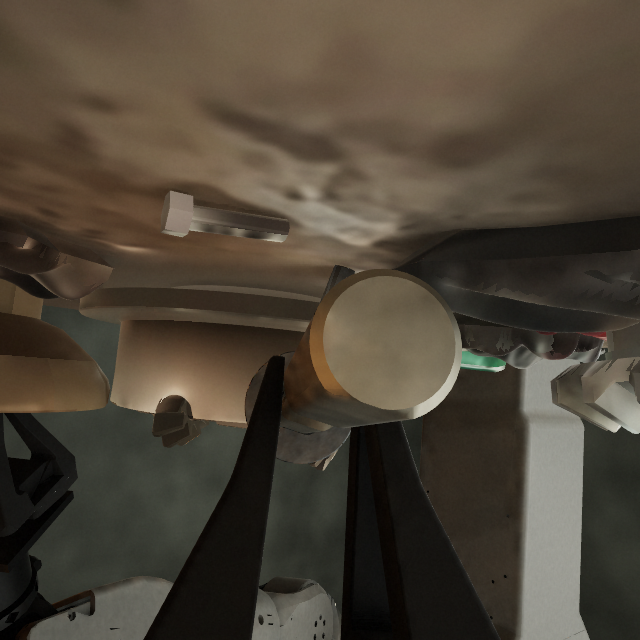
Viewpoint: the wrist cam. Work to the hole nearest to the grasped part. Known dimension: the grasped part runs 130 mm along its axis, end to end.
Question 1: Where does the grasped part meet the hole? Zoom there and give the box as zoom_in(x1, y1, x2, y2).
zoom_in(220, 330, 380, 490)
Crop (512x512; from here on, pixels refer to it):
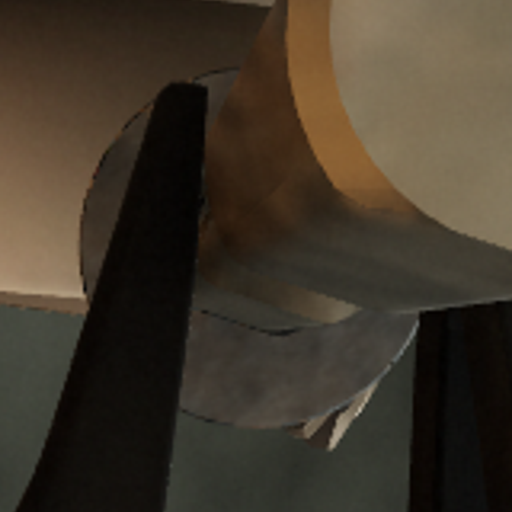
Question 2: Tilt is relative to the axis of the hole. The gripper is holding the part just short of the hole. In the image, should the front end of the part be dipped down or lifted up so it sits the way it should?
up
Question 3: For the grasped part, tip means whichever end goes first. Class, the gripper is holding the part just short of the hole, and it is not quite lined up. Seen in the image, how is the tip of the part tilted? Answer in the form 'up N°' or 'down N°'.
down 7°
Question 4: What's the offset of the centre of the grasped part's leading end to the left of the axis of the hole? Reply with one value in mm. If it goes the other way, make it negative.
+0.4
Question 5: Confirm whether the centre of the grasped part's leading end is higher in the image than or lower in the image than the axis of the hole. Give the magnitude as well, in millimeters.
higher, 0.3 mm
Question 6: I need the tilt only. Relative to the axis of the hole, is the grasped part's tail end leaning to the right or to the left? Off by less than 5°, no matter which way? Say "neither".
right
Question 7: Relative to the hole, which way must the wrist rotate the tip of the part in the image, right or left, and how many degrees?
Right, 10 degrees
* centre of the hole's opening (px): (256, 244)
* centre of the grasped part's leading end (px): (246, 247)
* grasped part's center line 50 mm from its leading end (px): (298, 210)
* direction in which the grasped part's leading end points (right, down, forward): [-0.13, 0.23, 0.96]
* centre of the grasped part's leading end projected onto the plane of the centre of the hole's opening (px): (252, 242)
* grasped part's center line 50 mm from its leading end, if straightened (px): (201, 280)
